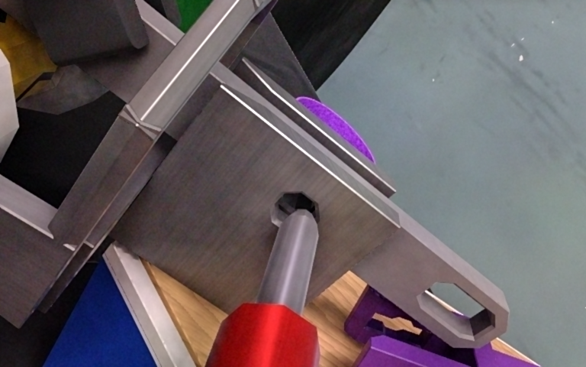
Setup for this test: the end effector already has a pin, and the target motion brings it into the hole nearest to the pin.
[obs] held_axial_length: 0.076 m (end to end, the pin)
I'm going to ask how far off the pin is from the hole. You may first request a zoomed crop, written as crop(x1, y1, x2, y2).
crop(260, 150, 420, 310)
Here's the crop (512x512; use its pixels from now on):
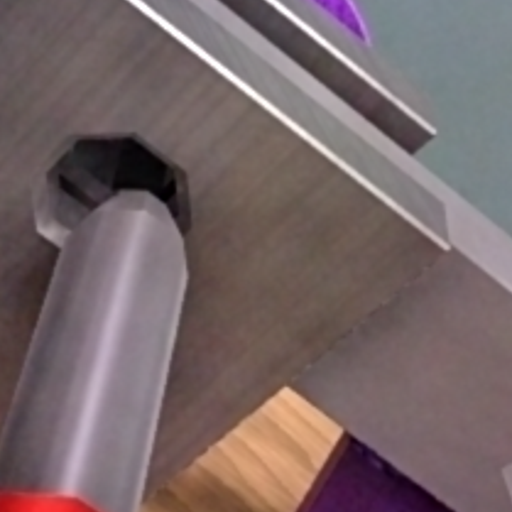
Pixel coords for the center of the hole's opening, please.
(111, 201)
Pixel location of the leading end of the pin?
(138, 212)
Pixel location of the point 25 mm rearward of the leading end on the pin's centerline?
(67, 479)
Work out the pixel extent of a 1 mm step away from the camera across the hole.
11.8
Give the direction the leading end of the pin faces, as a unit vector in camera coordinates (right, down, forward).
[0.18, -0.55, 0.82]
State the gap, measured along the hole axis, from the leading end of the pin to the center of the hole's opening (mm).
1.3 mm
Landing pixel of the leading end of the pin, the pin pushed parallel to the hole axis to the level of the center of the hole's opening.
(140, 202)
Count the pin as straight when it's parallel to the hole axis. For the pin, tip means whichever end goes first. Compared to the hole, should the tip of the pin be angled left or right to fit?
Left.
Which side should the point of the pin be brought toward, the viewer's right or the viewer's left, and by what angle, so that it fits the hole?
The viewer's left, 2°
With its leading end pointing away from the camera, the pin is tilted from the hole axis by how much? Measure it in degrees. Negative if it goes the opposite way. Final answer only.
-4
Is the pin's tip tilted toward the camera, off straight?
Yes.
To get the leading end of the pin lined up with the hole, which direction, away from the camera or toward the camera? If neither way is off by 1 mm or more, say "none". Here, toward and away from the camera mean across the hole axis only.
none
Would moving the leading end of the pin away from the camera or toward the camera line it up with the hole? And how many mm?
Away, 0.4 mm
